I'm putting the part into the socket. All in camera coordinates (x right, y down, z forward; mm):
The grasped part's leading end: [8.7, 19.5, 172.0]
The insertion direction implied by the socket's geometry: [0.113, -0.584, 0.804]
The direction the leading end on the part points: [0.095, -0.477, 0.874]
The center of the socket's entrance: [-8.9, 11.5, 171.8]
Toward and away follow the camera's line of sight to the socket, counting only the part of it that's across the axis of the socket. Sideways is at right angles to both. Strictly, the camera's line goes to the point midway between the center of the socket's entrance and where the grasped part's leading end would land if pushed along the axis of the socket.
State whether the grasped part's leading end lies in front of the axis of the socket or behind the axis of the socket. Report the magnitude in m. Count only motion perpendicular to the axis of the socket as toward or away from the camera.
behind, 0.0042 m
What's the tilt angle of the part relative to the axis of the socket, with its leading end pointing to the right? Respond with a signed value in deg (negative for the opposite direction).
0
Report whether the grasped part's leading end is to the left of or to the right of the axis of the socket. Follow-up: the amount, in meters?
right, 0.0187 m
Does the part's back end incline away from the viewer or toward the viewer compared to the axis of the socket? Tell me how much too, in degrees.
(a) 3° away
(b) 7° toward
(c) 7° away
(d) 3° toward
b
